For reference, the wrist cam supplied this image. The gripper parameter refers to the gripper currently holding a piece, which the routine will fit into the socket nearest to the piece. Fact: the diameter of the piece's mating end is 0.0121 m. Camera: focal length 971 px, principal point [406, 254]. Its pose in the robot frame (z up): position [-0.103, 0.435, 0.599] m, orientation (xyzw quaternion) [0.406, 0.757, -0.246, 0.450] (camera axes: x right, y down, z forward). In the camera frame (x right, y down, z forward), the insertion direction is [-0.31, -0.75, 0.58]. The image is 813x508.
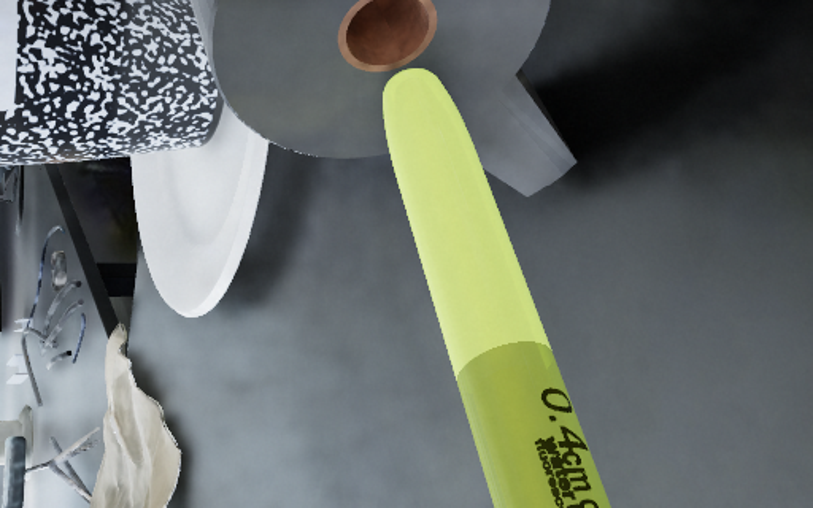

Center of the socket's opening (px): [388, 30]
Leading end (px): [410, 87]
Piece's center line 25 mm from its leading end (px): [451, 209]
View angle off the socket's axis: 42°
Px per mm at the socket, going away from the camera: 5.0
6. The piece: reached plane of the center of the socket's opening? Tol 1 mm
No
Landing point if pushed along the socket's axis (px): [400, 67]
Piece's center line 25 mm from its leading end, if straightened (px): [465, 204]
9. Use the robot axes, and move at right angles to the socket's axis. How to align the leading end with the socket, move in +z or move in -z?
+z
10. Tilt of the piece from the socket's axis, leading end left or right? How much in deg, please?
5° right
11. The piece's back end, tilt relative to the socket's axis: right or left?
Left
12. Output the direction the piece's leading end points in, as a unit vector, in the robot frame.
[-0.32, -0.95, -0.06]
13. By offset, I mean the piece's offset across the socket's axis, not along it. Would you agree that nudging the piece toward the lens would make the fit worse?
No
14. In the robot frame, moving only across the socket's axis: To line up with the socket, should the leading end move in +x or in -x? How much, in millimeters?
6 mm -x
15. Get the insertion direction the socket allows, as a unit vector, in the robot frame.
[-0.27, -0.96, 0.00]
